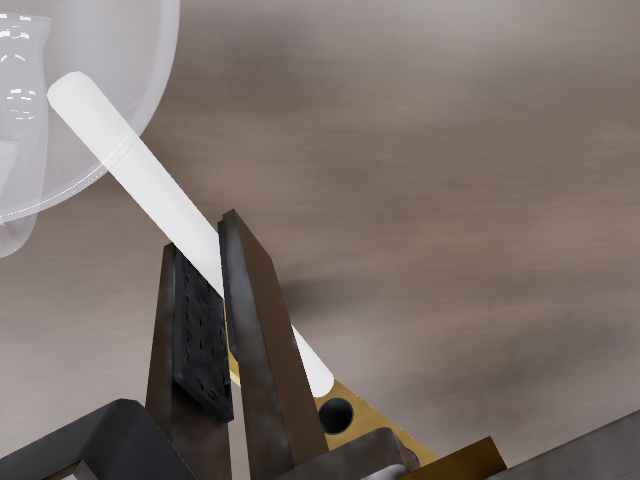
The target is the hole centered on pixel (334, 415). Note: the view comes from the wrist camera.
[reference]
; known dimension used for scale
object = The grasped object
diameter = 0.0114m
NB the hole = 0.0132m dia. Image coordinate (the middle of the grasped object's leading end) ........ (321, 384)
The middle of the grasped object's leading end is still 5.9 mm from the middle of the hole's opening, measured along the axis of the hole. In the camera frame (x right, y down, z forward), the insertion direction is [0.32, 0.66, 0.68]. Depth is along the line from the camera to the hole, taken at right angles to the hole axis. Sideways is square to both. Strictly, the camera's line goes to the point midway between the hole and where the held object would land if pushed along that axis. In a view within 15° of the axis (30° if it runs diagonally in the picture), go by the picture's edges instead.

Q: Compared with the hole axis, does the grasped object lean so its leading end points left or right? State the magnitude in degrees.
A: right, 4°

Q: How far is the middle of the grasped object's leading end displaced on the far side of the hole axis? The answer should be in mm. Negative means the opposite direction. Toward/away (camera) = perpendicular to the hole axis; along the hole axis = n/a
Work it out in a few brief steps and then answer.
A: Leading end at (321, 384), hole at (334, 415)
Gap along the axis ≈ 5.9 mm
Pushed straight in, it lands at (325, 391)
Its miss has a component of 24.9 px to the far side
Scale that way ≈ 2.32 px/mm
Offset = 24.9 / 2.32 = 10.7 mm
Answer: 10.7

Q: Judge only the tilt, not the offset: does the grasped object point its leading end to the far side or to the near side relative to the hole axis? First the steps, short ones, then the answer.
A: If it were straight, the grasped object would be seen about 34° from end-on
It's seen about 41° from end-on
Its back end leans 41 - 34 = 7° to the far side, so its leading end points to the near side
Answer: near side
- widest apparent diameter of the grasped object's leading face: 30 px
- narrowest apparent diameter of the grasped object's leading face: 23 px
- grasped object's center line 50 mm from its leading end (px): (254, 306)
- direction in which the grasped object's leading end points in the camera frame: [0.43, 0.67, 0.60]
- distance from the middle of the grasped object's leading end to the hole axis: 11.0 mm
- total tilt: 8°
